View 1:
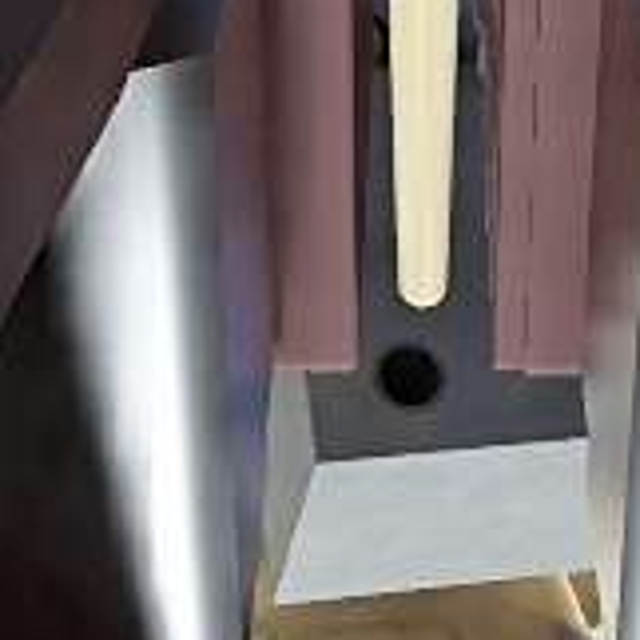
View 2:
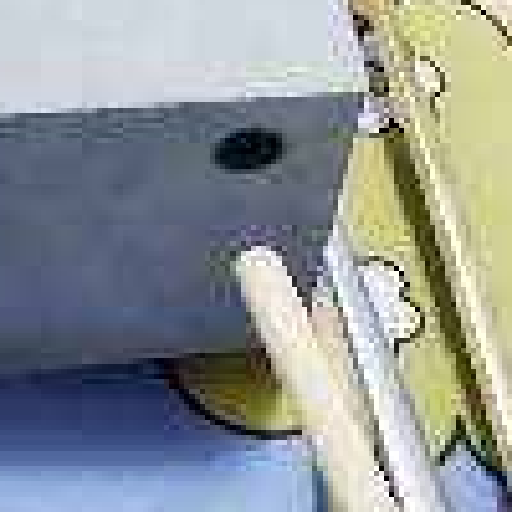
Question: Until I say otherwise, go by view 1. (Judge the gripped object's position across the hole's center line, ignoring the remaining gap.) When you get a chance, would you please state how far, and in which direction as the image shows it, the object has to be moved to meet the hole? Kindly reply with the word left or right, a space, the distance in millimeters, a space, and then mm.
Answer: right 2 mm
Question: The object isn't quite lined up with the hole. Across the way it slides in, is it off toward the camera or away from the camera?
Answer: away
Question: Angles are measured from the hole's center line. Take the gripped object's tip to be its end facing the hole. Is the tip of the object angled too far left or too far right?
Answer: Too far right
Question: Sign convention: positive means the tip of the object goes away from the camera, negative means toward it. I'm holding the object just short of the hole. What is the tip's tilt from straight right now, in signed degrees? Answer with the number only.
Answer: 6.3
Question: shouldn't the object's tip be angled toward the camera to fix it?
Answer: yes
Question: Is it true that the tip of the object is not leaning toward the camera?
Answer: Yes
